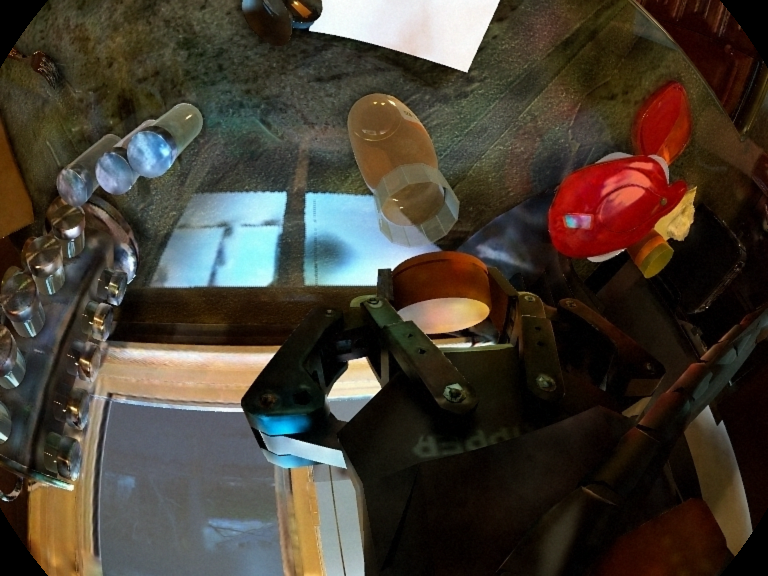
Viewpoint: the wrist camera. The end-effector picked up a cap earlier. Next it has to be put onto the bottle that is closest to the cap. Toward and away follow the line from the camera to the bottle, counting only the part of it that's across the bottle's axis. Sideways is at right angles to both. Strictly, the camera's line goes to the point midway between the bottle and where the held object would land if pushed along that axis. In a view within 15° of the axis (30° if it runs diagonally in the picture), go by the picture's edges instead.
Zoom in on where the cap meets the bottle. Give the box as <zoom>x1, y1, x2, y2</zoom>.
<zoom>320, 110, 520, 310</zoom>
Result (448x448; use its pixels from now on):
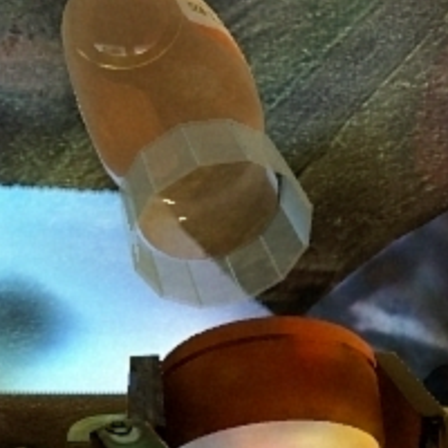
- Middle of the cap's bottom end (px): (264, 375)
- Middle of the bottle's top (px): (224, 237)
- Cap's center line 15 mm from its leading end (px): (270, 431)
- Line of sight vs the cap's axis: 60.8 degrees
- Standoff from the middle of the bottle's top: 29.9 mm
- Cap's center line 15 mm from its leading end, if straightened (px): (282, 423)
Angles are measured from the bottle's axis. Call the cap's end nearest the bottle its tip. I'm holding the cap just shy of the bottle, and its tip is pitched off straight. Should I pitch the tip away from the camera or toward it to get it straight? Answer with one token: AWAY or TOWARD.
AWAY
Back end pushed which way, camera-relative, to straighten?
Toward the camera.
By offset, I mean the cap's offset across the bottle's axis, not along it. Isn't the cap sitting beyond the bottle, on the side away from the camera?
Yes
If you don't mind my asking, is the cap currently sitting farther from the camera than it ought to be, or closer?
farther
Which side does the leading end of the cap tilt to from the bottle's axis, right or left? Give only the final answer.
Right
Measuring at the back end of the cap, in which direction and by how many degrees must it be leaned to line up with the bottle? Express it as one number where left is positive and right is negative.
-13.2°
